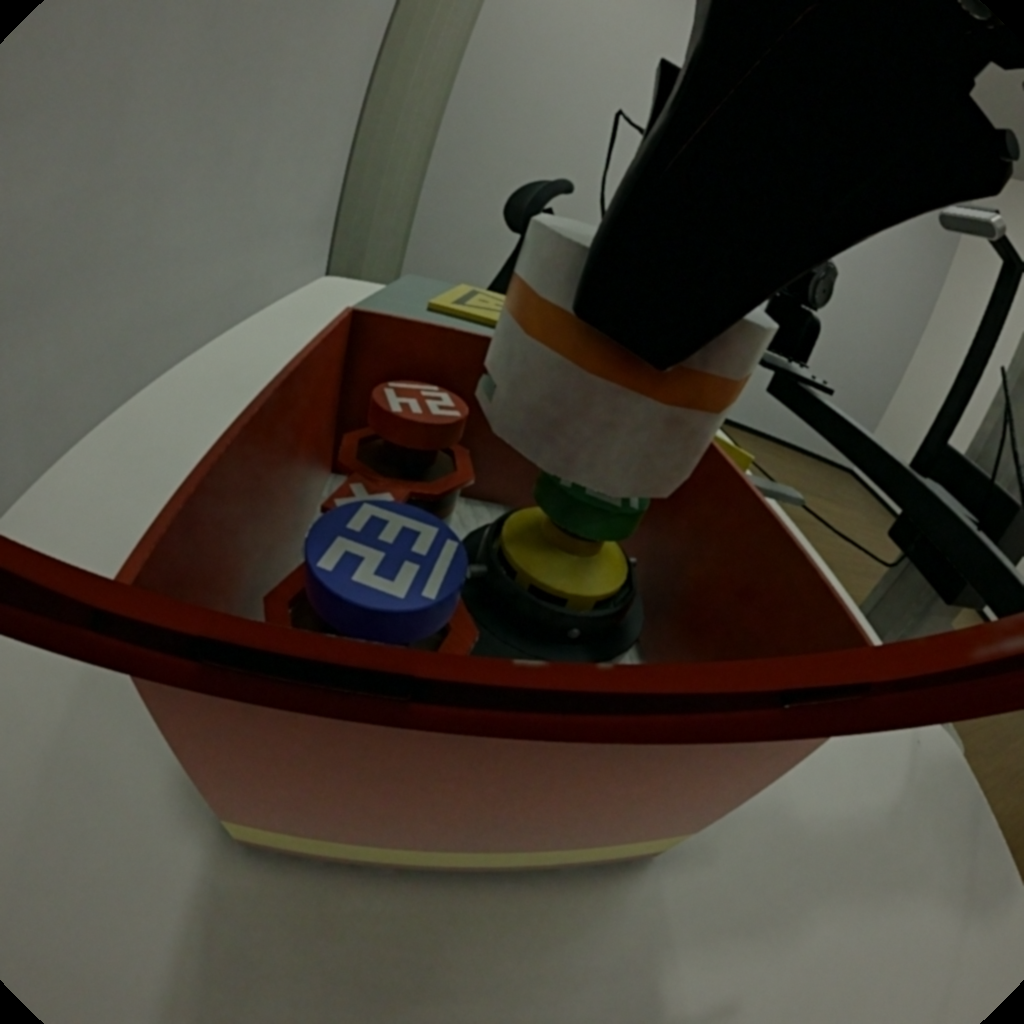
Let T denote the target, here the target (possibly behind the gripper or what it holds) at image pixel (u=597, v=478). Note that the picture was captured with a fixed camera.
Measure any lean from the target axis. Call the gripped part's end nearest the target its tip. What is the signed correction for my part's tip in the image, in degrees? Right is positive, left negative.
3°
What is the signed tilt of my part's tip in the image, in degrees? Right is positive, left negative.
-3°
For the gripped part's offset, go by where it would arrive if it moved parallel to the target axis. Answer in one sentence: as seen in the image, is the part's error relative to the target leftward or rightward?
Its error is leftward.
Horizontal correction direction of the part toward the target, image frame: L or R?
R
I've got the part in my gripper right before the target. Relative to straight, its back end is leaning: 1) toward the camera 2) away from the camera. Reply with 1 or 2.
1
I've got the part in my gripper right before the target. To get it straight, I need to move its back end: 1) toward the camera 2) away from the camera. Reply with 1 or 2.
2
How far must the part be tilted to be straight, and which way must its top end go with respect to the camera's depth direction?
7 degrees, top end away from the camera
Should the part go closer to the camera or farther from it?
Closer
